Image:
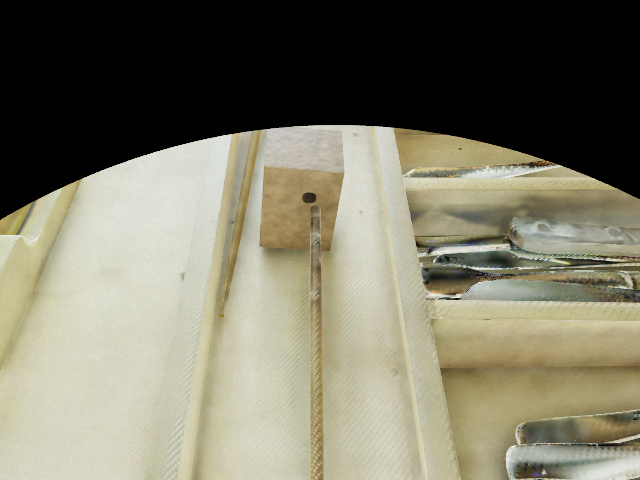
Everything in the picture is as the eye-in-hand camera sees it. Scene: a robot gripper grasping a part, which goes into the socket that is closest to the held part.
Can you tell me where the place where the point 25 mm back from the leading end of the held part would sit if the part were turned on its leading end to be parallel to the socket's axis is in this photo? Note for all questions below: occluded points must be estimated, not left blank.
[315, 243]

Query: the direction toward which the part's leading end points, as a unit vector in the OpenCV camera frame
[-0.01, -0.69, 0.72]

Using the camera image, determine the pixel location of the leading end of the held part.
[315, 208]

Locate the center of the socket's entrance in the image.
[309, 197]

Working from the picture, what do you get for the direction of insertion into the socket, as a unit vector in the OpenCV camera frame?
[-0.01, -0.70, 0.71]

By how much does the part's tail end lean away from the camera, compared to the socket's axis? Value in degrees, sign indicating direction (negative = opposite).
-1

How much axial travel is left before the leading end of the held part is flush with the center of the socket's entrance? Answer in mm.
7.0 mm

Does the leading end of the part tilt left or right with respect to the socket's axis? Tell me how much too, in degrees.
0°

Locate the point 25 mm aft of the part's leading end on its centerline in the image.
[315, 243]

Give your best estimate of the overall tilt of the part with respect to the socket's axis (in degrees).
1
